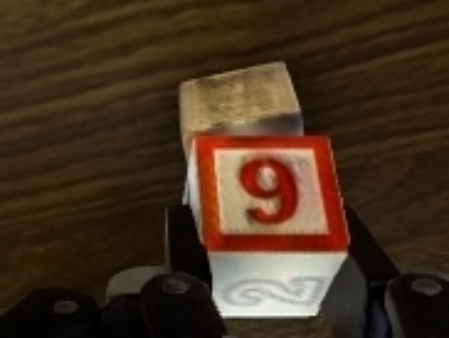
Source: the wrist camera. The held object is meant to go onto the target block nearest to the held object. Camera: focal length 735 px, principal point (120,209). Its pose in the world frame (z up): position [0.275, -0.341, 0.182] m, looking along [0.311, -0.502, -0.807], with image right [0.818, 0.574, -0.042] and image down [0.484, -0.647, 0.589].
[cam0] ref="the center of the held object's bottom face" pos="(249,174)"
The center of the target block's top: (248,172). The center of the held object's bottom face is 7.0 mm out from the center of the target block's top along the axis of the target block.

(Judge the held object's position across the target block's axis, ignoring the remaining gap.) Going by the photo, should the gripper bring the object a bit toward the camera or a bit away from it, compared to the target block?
A bit away from the camera, 4 mm.

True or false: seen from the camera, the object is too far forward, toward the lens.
True

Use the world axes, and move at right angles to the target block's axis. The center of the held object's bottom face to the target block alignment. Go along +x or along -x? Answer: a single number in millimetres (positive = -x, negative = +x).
-3

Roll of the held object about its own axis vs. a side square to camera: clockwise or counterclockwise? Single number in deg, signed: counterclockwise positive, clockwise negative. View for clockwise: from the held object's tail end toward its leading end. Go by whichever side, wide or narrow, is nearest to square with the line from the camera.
-13

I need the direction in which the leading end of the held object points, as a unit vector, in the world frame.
[-0.24, 0.27, -0.93]

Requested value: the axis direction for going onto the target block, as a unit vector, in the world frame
[0.00, 0.00, -1.00]

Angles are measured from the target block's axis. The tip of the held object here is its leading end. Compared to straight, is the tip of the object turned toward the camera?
Yes

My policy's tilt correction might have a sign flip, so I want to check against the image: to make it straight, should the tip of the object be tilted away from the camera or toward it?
The tip should be tilted away from the camera.

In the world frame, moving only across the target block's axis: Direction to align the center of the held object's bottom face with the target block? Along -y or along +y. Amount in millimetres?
3 mm -y

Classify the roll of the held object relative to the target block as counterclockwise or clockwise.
clockwise

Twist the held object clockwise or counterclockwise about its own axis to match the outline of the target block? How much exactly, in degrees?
16° counterclockwise

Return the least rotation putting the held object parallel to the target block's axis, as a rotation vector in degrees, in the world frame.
[-16, -14, 0]
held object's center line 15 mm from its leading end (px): (256,229)
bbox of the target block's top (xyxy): [178, 109, 315, 228]
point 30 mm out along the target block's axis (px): (262,250)
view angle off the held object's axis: 55°
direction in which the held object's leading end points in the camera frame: [0.00, -0.84, 0.54]
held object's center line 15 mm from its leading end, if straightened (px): (256,212)
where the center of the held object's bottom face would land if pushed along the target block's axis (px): (246,158)
